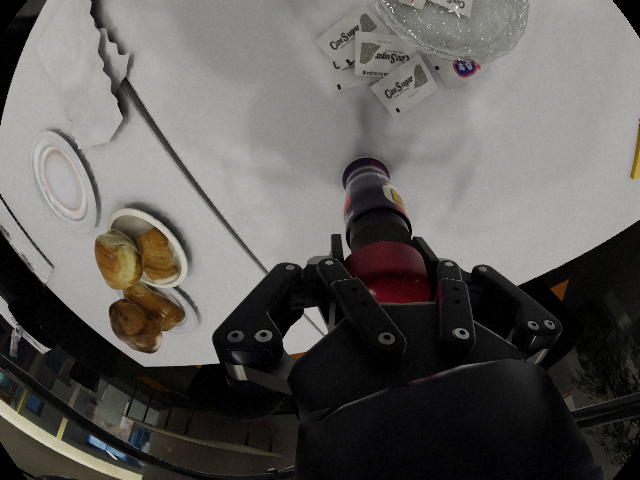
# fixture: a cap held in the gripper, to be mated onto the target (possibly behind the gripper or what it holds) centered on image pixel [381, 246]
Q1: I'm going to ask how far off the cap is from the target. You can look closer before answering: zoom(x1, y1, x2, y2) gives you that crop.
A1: zoom(300, 170, 460, 330)
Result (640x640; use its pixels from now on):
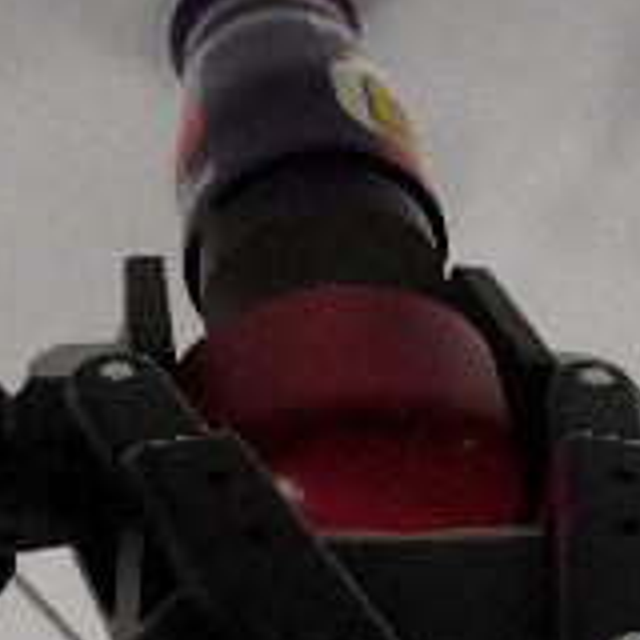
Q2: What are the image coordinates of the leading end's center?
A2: (328, 413)
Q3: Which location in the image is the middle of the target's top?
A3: (326, 305)
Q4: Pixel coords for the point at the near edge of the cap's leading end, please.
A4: (303, 287)
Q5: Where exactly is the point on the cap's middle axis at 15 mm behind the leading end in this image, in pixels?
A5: (341, 495)
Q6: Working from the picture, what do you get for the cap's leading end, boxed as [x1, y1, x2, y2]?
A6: [156, 282, 496, 517]
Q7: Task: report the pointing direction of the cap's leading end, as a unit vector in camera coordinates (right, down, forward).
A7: [0.04, -0.65, 0.76]
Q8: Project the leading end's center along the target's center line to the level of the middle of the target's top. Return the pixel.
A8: (306, 293)
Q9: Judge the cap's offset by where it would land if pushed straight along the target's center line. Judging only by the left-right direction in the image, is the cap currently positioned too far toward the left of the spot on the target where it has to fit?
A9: Yes
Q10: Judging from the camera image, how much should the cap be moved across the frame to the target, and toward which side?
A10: 2.8 mm toward the right
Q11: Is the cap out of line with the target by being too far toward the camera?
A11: Yes
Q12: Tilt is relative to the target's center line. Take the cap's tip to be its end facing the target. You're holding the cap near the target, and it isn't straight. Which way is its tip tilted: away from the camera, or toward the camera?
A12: toward
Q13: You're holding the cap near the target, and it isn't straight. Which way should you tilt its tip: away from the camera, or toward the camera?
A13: away
